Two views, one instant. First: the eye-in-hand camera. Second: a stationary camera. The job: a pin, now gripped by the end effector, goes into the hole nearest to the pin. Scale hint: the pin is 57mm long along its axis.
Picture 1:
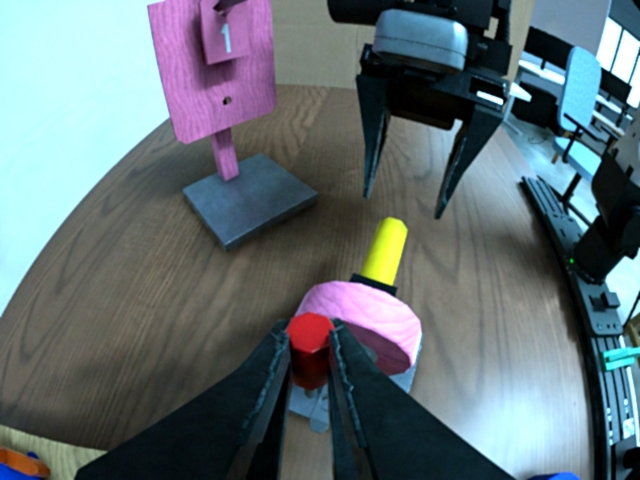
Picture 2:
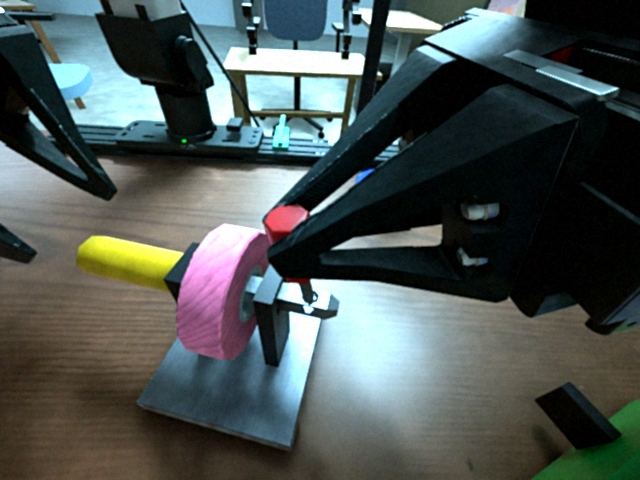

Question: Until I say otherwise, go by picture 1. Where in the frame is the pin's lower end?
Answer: (310, 396)
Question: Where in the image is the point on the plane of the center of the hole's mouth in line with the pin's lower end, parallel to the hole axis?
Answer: (310, 399)
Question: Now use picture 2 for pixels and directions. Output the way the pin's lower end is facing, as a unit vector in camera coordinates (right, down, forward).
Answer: [0.12, 0.69, 0.72]
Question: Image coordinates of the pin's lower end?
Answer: (310, 303)
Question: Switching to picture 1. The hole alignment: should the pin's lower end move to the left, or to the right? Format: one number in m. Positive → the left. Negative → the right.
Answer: -0.0087
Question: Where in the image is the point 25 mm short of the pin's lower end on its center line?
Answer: (310, 375)
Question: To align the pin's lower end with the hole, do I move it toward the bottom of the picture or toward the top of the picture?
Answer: down
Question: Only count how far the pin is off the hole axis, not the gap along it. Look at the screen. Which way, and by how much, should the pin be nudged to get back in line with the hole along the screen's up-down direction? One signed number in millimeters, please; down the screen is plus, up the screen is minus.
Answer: +1.6 mm
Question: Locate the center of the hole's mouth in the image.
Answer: (328, 402)
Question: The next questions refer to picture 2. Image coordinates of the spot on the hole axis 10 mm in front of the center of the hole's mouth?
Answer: (310, 285)
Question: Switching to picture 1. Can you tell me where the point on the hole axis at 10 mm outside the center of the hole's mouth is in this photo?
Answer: (329, 399)
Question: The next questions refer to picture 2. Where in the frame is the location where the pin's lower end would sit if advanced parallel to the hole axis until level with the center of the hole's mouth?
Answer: (309, 311)
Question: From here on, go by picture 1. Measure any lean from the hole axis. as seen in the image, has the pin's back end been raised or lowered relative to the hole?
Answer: it's been raised.
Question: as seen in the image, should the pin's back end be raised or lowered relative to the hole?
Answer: it should be lowered.
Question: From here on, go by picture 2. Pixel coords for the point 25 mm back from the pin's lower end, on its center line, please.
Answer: (301, 272)
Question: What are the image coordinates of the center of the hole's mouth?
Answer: (310, 296)
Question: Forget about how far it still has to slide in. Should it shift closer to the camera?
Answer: No
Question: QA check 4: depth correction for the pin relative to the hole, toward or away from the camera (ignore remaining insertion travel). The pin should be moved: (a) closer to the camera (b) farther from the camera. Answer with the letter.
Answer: b
